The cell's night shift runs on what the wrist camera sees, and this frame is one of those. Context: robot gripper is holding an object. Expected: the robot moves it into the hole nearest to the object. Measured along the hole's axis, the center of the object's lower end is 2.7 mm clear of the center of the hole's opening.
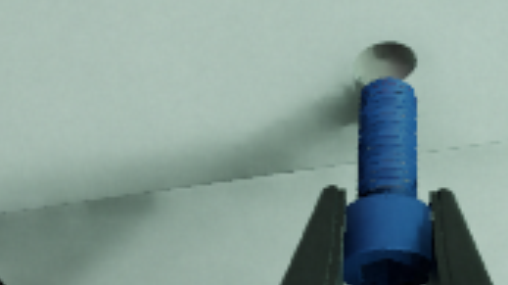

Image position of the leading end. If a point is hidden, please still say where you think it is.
(388, 95)
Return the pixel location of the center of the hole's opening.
(384, 65)
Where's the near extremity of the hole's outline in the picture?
(380, 43)
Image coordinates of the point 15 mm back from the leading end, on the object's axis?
(388, 183)
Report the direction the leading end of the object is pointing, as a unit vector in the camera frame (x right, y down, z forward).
[-0.03, -0.82, 0.57]
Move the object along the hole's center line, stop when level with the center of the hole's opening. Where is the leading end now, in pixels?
(385, 81)
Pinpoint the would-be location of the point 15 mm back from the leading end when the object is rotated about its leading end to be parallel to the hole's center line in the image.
(406, 179)
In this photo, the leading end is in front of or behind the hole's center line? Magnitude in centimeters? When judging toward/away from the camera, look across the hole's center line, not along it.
0.3 cm behind
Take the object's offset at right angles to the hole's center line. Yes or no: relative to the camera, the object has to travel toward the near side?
Yes
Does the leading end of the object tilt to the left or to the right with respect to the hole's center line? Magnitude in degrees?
9.4° right
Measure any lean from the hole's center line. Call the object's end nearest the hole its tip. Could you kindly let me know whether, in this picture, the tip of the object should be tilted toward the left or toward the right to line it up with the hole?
The tip should be tilted toward the left.
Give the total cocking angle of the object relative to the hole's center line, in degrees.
9.5
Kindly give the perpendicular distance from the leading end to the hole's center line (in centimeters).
0.3
